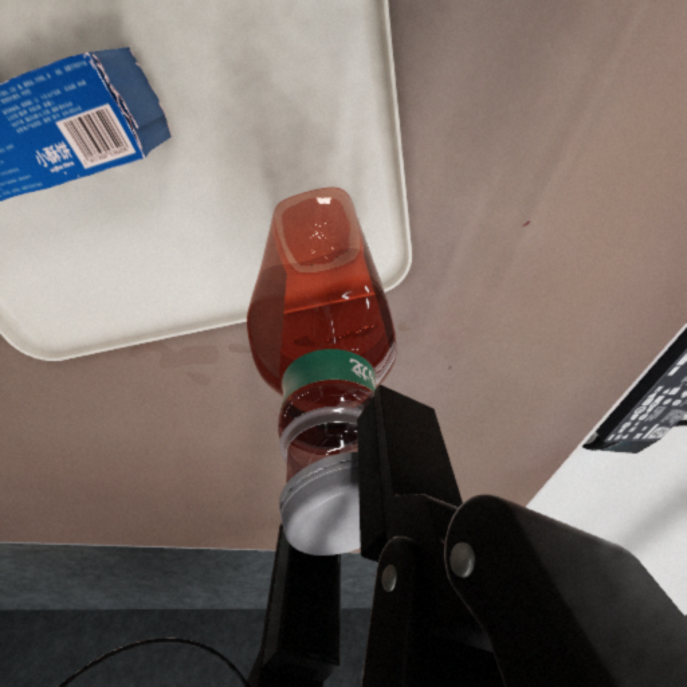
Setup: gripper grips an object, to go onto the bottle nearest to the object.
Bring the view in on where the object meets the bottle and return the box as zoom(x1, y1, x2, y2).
zoom(230, 340, 450, 560)
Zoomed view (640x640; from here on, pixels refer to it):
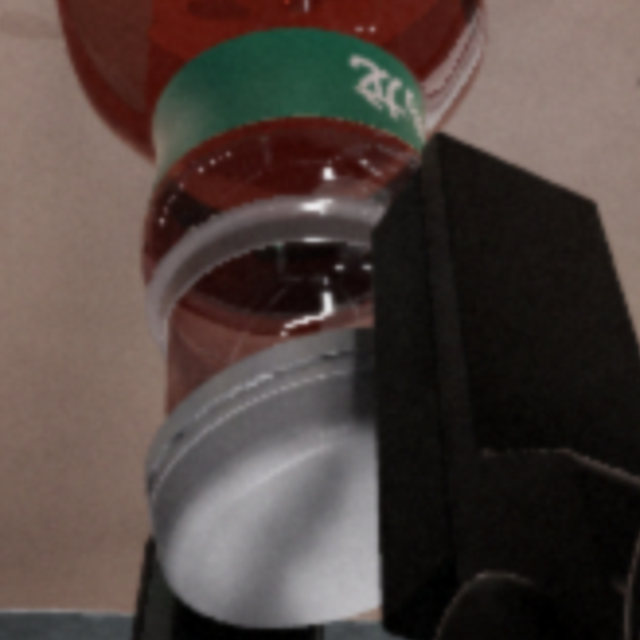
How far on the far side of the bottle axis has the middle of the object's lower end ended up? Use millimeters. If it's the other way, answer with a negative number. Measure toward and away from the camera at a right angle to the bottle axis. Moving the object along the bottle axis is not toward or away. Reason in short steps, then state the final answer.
Leading end at [318, 440], bottle at [311, 405]
Gap along the axis ≈ 7.1 mm
Pushed straight on, it lands at [314, 388]
Its miss has a component of 16.6 px toward the camera
Scale that way ≈ 4.97 px/mm
Offset = 16.6 / 4.97 = 3.3 mm
Answer: -3.3
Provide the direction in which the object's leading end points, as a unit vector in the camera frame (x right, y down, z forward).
[-0.25, -0.58, 0.77]
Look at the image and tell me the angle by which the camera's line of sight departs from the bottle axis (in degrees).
56°
